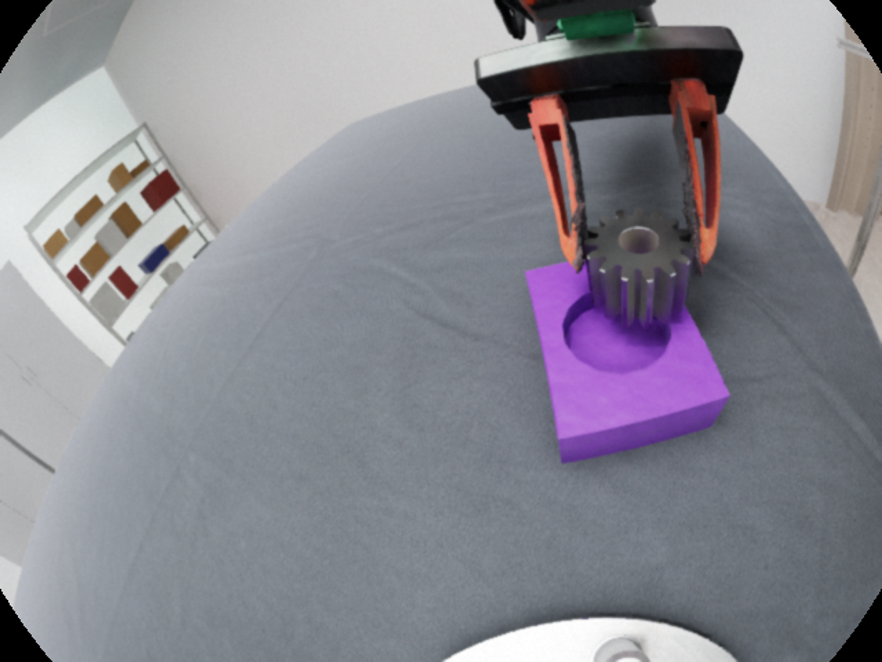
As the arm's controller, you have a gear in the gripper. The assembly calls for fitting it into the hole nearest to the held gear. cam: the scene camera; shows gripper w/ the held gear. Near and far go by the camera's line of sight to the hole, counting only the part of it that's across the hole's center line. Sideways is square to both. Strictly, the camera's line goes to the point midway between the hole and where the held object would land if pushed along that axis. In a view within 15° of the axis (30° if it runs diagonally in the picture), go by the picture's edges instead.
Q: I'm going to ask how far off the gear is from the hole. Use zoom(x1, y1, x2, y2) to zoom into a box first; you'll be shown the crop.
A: zoom(510, 220, 770, 480)
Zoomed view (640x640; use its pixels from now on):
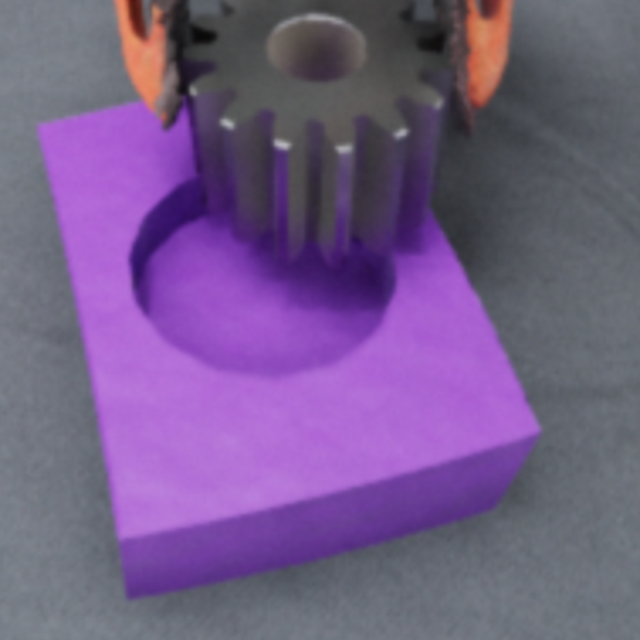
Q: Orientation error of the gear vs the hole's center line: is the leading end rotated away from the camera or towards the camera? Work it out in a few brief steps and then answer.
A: Leading end at (317, 168)
20 mm back along its center line: (317, 76)
If it were straight, that would be at (321, 72)
The difference has a component of 4.0 px towards the camera
At about 4.01 px/mm, that's 4.0 / 4.01 = 1.0 mm
Its top leans asin(1.0 / 20) = 3° that way, so its leading end points away from the camera
Answer: away
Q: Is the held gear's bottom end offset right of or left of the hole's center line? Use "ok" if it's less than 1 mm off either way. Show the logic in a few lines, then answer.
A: Leading end at (317, 168), hole at (263, 259)
Gap along the axis ≈ 7.6 mm
Pushed straight in, it lands at (315, 200)
Its miss has a component of 48.1 px right
Scale that way ≈ 5.68 px/mm
Offset = 48.1 / 5.68 = 8.5 mm
Answer: right
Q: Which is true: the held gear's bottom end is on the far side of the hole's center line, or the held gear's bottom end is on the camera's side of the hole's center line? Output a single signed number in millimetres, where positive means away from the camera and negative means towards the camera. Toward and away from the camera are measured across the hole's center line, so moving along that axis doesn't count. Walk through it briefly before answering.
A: Leading end at (317, 168), hole at (263, 259)
Gap along the axis ≈ 7.6 mm
Pushed straight in, it lands at (315, 200)
Its miss has a component of 62.9 px away from the camera
Scale that way ≈ 4.38 px/mm
Offset = 62.9 / 4.38 = 14.4 mm
Answer: 14.4
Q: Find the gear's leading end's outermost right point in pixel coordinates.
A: (437, 174)
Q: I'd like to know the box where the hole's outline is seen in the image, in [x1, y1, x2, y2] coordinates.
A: [129, 163, 396, 377]
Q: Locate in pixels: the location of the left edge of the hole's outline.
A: (130, 248)
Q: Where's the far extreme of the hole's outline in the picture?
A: (270, 162)
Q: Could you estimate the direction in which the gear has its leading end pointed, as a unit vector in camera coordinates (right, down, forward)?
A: [0.39, 0.61, 0.69]
